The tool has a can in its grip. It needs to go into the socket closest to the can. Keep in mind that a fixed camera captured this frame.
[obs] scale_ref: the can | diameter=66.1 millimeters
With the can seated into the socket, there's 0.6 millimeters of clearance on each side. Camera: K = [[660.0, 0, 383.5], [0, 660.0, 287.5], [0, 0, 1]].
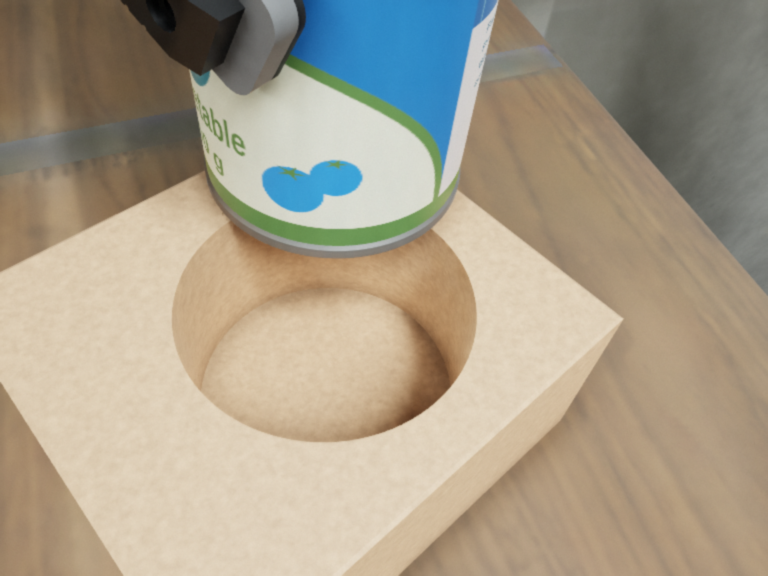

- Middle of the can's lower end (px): x=334, y=162
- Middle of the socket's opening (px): x=327, y=301
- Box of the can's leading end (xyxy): [205, 85, 458, 259]
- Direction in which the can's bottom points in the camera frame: [-0.08, 0.60, 0.80]

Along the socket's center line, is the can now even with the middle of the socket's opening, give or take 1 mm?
Yes
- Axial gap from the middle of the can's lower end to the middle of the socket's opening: 1 mm
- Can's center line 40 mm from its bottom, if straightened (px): x=335, y=22

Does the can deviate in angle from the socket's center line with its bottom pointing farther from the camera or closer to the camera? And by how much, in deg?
0°

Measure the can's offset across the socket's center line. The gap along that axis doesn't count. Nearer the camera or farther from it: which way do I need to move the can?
Nearer the camera.

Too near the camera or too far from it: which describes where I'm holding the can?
Too far from it.

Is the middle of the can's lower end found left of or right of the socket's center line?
Right

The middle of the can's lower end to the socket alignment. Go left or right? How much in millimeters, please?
Left, 2 mm
